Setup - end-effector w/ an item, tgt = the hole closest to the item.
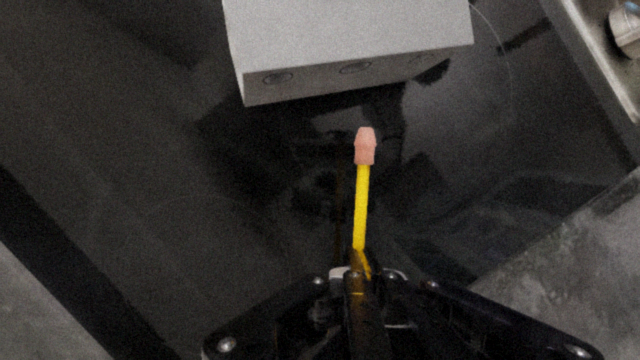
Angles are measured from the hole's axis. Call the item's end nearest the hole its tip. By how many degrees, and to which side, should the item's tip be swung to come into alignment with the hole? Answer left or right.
15 degrees, left
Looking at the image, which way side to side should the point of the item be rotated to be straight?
Left
